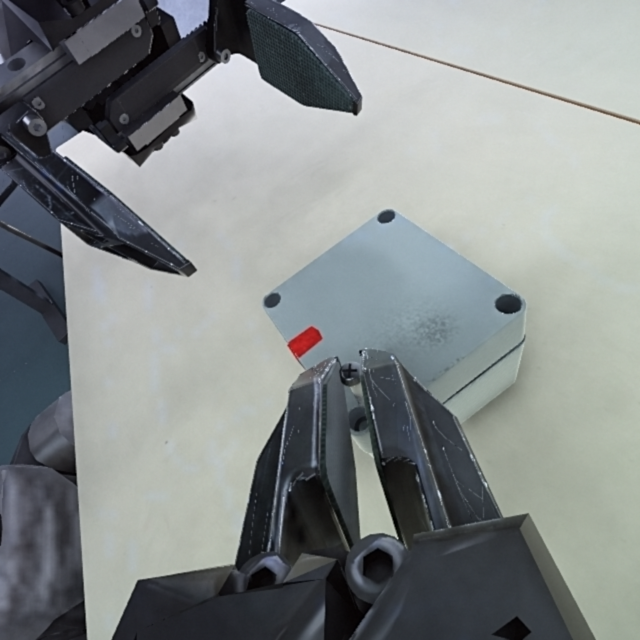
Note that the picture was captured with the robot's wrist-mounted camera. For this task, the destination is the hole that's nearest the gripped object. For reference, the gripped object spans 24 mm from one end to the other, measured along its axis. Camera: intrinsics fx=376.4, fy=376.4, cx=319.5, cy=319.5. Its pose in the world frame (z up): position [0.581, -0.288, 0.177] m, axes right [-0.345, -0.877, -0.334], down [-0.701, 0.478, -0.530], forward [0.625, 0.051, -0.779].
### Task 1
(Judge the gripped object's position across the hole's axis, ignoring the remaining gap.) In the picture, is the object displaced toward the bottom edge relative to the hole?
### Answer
No
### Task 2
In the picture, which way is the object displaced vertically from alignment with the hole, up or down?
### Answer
Up
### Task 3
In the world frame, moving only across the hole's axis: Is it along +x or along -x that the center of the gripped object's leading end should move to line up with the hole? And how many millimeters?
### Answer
-x, 2.6 mm
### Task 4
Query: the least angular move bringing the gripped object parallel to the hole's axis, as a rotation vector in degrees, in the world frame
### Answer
[-3, 1, 0]
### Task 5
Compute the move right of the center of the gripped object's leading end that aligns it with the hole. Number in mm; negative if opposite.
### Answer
-3.1
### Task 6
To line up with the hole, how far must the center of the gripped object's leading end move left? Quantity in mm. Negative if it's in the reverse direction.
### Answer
3.1
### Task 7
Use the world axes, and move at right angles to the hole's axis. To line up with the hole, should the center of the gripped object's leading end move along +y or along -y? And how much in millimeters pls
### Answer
+y, 4.3 mm
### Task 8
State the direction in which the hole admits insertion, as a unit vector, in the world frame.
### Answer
[0.00, 0.00, -1.00]
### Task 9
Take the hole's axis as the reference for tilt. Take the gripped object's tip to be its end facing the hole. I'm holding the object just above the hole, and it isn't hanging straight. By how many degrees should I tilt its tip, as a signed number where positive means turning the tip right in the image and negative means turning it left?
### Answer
4°
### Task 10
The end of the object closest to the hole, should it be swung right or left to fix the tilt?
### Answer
It should be swung right.
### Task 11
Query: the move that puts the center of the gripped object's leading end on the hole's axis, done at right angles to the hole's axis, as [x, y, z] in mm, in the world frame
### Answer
[-2.6, 4.3, 0.0]
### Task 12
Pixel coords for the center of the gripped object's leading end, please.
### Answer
(365, 402)
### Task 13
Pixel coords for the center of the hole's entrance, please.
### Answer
(358, 418)
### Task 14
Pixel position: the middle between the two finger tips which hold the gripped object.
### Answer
(350, 359)
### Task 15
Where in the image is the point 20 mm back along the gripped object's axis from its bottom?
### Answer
(352, 376)
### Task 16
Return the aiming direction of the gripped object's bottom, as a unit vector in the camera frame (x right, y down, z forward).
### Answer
[0.27, 0.54, 0.79]
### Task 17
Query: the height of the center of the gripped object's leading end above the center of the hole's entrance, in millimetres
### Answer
2.4 mm
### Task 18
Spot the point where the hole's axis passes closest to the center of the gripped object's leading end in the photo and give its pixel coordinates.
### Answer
(356, 416)
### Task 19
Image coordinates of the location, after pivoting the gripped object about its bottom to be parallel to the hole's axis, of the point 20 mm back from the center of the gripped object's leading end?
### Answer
(348, 377)
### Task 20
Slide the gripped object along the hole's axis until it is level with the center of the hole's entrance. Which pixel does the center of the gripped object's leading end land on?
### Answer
(367, 405)
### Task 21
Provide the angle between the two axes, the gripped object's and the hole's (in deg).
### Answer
4°
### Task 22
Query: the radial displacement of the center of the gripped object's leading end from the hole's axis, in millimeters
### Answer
5.1 mm
